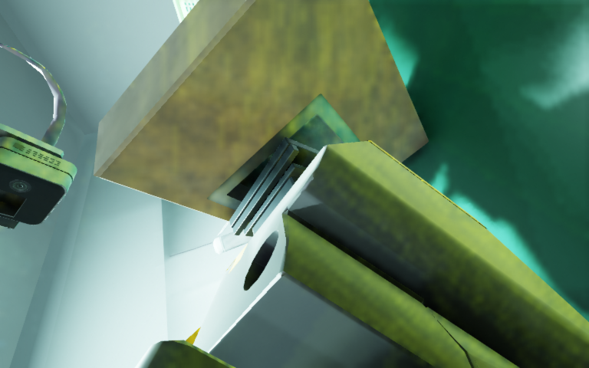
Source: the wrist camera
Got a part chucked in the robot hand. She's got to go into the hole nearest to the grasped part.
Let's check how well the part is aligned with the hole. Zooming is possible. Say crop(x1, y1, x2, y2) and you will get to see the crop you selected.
crop(160, 0, 420, 260)
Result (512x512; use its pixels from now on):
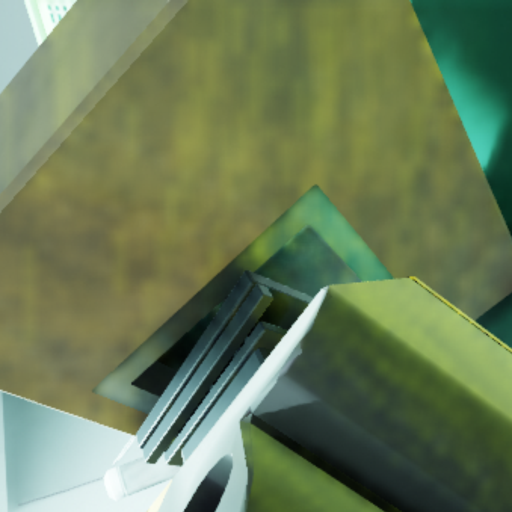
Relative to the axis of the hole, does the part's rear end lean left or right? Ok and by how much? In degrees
Left, 0.7°
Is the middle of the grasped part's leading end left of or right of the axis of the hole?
Left
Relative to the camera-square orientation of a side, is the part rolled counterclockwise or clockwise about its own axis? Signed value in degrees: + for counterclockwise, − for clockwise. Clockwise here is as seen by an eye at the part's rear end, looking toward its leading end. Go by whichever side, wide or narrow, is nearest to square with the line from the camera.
35.9
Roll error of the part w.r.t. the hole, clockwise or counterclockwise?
Counterclockwise
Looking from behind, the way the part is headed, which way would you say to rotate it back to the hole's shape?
Clockwise.
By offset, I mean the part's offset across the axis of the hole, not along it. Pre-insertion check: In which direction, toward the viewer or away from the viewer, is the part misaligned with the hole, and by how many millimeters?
Away from the viewer, 1.9 mm
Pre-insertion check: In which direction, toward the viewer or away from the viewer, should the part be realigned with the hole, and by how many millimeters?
Toward the viewer, 1.9 mm
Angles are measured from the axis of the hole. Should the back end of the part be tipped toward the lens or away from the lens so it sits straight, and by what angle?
Away from the lens, 5.4°
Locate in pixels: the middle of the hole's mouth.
(283, 355)
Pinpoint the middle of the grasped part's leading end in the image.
(275, 383)
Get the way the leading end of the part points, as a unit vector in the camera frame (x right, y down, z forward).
[-0.33, -0.65, 0.68]
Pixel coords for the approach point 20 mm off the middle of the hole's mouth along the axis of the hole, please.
(324, 427)
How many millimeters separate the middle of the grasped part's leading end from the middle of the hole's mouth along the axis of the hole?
4.1 mm
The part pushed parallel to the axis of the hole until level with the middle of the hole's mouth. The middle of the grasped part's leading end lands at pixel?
(268, 369)
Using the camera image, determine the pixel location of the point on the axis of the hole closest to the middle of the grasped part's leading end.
(291, 368)
